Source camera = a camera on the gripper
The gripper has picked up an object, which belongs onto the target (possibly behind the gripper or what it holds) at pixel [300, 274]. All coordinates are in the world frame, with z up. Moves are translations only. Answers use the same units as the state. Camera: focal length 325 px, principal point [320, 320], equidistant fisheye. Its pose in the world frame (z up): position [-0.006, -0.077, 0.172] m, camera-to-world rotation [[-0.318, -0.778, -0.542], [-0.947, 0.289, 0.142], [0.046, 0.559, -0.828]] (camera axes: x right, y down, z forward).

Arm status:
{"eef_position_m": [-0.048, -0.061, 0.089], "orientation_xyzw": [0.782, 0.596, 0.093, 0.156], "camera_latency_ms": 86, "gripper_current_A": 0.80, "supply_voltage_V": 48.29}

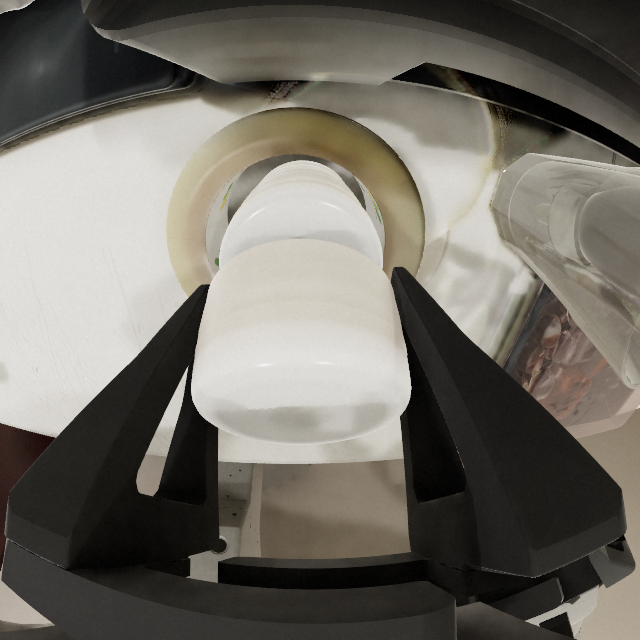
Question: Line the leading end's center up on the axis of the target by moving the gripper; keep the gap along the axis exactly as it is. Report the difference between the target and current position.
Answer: [0.006, -0.002, 0.000]
